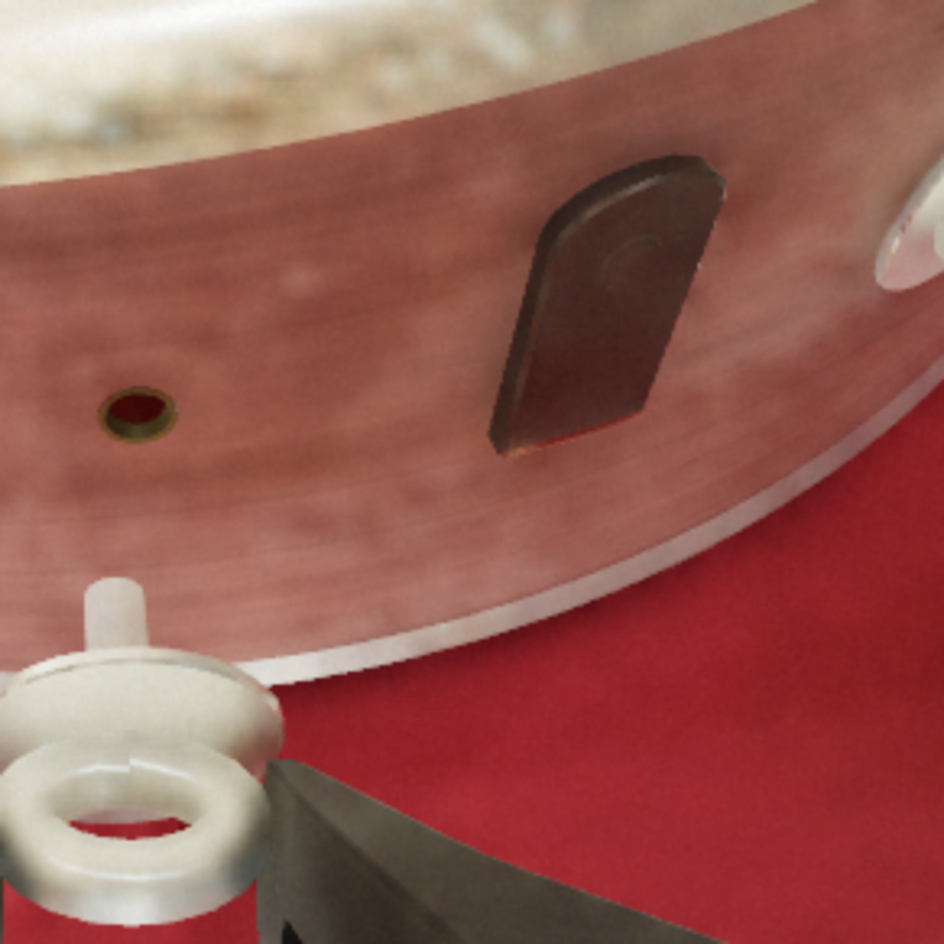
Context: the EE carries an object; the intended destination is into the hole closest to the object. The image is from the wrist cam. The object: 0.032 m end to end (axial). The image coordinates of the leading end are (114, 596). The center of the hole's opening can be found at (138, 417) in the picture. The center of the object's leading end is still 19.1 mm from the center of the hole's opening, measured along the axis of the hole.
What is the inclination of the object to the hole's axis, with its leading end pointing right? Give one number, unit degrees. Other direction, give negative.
-1

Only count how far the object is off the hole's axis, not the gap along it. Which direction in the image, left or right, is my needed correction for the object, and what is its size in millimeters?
Right, 3.0 mm

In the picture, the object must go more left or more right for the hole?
More right

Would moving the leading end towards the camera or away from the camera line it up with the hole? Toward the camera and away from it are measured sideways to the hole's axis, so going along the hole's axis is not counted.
towards

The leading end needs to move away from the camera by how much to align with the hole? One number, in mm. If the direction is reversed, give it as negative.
-2.6

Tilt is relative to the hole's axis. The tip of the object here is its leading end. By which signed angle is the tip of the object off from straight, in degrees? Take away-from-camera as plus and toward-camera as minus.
+5°

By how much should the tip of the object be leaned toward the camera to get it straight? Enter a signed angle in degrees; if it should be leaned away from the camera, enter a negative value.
5°

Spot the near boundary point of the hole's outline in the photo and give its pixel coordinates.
(137, 395)

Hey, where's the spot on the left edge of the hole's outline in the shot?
(106, 419)

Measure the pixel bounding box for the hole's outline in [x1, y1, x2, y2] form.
[106, 396, 169, 438]

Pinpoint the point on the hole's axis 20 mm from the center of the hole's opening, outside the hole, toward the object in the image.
(146, 587)

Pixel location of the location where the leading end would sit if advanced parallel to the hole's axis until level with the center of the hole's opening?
(109, 436)

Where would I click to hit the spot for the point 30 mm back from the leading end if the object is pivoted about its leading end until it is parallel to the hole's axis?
(124, 913)

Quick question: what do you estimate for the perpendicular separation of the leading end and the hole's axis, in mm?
3.9 mm
